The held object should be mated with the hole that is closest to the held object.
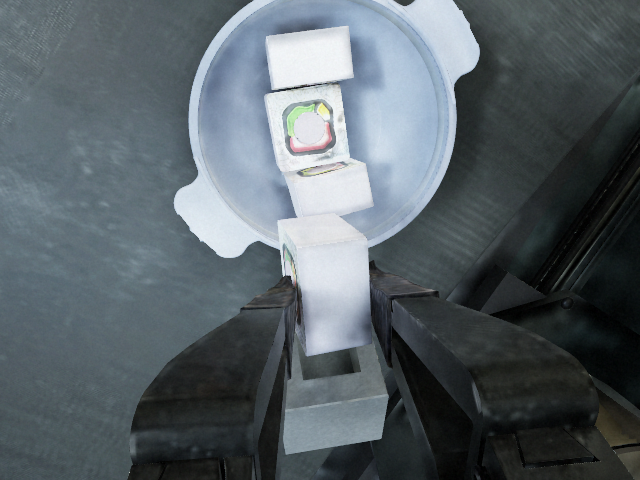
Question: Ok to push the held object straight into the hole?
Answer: Not yet. Swing the held object's rear end 2.7° right and 27.0° towards the camera, pivoting on its leading end. Roll it 6.6° clockwise, as seen from its rear end. Shift the held object 19 mm away from the camera. Then slide it straight in.

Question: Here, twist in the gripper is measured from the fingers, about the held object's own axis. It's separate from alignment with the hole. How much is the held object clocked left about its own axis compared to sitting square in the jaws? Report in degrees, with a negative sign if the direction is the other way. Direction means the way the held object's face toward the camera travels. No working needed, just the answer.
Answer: -10.7

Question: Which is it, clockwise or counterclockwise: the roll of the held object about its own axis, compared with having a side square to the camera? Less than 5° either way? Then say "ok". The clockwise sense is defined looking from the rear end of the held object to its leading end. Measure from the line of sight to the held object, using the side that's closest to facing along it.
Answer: counterclockwise
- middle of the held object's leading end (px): x=325, y=326
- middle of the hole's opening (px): x=324, y=334
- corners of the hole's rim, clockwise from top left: x=291, y=301, x=343, y=295, x=362, y=371, x=302, y=380
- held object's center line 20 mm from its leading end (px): x=321, y=274
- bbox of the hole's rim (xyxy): [291, 295, 362, 380]
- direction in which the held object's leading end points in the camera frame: [0.07, 0.96, 0.28]
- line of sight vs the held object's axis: 62.6°
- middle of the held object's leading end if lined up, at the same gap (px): x=323, y=286
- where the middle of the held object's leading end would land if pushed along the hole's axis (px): x=326, y=373
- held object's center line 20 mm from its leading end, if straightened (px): x=324, y=290
